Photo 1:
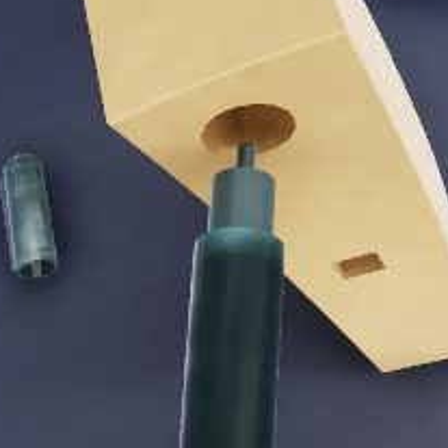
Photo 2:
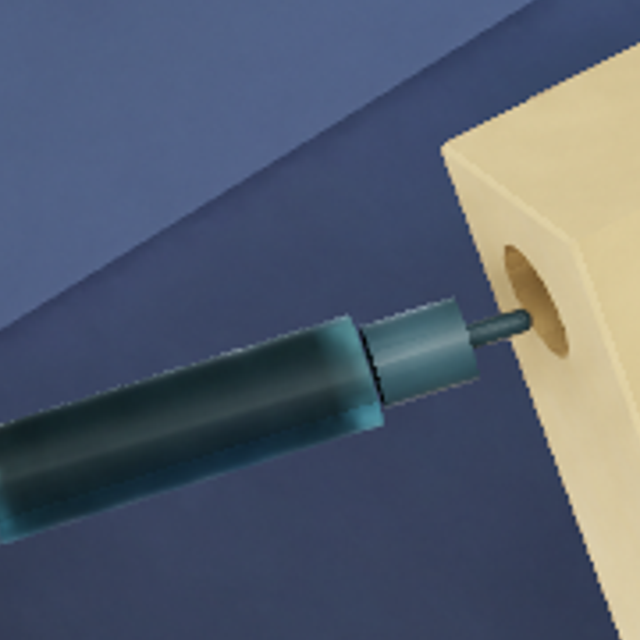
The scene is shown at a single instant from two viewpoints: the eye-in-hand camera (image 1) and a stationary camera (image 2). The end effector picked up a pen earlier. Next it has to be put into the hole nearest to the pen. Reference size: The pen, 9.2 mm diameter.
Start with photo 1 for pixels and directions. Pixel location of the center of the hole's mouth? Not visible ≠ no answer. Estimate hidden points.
(248, 131)
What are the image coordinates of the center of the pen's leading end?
(246, 143)
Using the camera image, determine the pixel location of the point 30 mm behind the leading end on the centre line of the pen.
(230, 385)
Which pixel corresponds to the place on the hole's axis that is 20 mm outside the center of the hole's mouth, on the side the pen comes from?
(286, 281)
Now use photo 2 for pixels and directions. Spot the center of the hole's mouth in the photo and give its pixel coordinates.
(536, 301)
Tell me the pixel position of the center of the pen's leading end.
(532, 317)
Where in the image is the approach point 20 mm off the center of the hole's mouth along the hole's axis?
(317, 415)
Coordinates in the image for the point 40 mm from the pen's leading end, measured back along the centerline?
(50, 468)
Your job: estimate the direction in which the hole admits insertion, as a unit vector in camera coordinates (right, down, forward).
[0.85, -0.45, 0.26]
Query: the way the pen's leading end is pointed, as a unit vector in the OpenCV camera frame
[0.95, -0.30, 0.10]
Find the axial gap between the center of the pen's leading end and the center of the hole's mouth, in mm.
0 mm
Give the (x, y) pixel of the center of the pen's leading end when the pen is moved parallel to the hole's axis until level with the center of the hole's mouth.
(537, 314)
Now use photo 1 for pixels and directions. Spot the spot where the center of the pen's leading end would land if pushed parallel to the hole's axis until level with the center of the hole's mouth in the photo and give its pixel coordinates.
(246, 141)
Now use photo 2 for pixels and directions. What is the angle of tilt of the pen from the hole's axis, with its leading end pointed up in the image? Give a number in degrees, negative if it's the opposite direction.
-10
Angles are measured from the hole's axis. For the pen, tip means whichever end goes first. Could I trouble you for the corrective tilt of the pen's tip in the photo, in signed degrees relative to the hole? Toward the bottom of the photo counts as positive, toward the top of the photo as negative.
-10°
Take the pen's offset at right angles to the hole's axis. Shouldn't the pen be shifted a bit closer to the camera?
Yes
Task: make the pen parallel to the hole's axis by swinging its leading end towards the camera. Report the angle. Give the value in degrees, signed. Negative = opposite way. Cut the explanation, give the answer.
-9
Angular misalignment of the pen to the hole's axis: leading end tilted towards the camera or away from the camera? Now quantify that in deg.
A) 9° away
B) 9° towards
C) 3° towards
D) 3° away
B
